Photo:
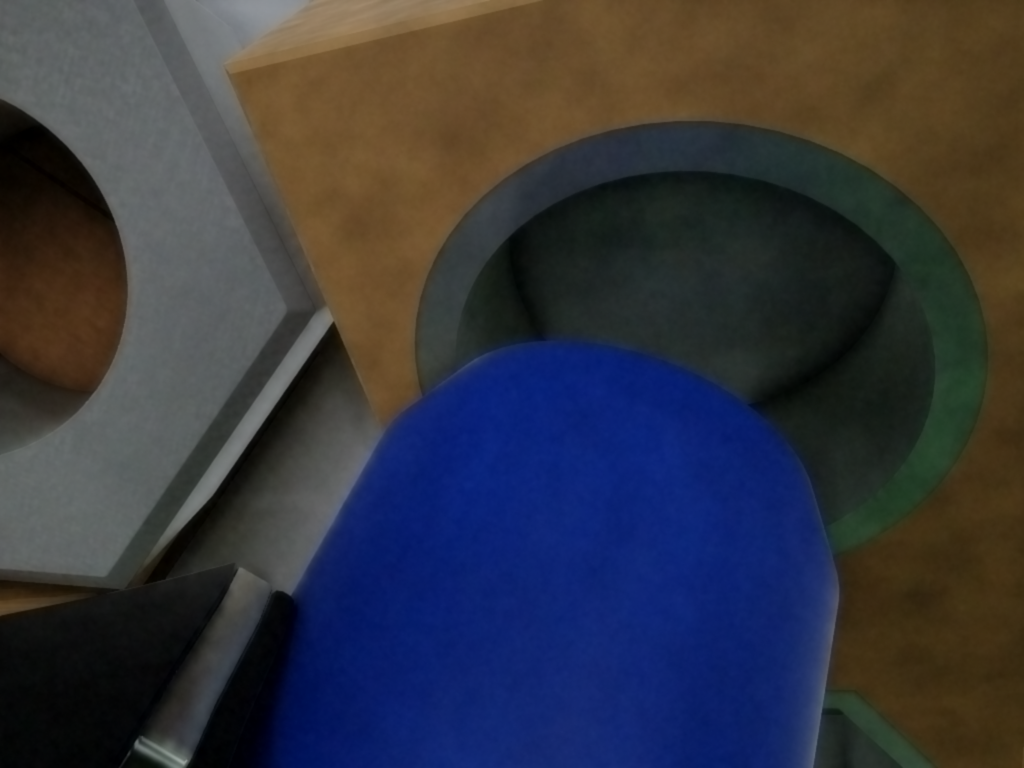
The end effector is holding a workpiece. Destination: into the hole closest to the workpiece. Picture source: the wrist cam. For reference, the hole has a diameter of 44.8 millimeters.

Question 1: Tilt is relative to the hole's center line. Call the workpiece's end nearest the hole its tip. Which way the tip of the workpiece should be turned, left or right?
It should be turned to the left.

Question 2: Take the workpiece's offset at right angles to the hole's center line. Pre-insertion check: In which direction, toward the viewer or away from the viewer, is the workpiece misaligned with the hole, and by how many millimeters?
Away from the viewer, 5 mm

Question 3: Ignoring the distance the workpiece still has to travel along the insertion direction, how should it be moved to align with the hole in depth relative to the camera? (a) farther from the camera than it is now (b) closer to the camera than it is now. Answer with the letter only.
b

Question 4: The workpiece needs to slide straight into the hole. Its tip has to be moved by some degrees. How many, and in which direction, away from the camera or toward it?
12.8 degrees, away from the camera.

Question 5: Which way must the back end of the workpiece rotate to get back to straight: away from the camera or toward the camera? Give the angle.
Toward the camera, 12.8°

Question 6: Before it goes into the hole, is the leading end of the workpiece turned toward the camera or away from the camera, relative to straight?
toward

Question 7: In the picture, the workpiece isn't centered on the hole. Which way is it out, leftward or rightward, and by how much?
Leftward, 5 mm

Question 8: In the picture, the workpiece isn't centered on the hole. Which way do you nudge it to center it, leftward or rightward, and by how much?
Rightward, 5 mm
